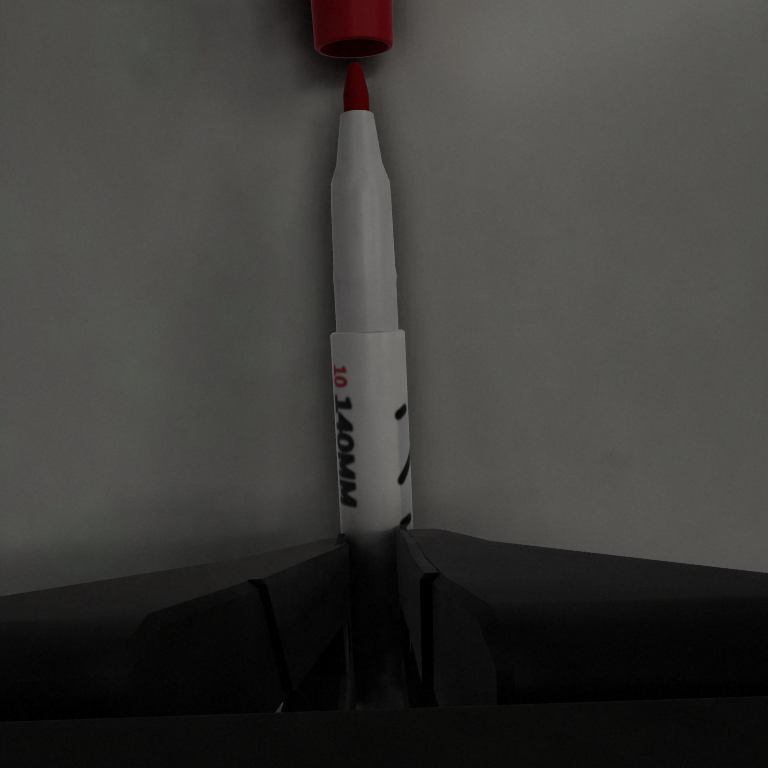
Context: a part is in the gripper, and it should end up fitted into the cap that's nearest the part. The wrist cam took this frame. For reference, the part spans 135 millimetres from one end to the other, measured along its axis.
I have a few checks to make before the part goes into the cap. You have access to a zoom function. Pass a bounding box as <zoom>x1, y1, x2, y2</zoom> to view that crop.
<zoom>220, 0, 520, 300</zoom>
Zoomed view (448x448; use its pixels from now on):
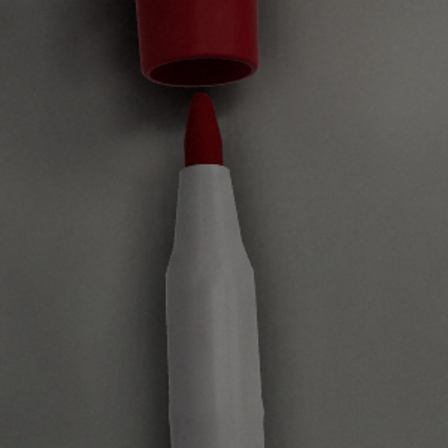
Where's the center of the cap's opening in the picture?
[200, 72]
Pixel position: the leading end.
[200, 93]
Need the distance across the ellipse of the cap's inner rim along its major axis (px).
101 px
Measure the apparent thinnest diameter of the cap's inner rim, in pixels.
27 px
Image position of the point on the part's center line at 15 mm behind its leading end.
[209, 268]
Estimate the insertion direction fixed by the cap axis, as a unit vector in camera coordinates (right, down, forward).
[-0.05, -0.98, -0.22]
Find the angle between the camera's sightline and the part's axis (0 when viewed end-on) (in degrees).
70 degrees
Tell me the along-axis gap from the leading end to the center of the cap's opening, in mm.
3.0 mm
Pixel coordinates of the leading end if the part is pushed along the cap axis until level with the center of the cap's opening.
[198, 55]
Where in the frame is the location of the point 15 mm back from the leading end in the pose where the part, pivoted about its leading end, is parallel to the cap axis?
[210, 271]
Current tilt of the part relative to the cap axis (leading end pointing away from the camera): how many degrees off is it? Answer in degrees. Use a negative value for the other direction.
7
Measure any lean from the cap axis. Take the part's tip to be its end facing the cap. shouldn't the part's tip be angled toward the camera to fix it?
yes
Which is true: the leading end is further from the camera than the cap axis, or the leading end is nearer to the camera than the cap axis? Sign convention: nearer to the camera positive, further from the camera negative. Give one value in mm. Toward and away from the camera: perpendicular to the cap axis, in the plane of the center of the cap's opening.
5.6
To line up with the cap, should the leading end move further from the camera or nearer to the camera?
Further
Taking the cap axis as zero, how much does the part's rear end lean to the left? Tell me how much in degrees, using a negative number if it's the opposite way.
0
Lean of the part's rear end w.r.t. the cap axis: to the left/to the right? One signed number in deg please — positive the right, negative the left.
0
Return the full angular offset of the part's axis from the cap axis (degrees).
7 degrees
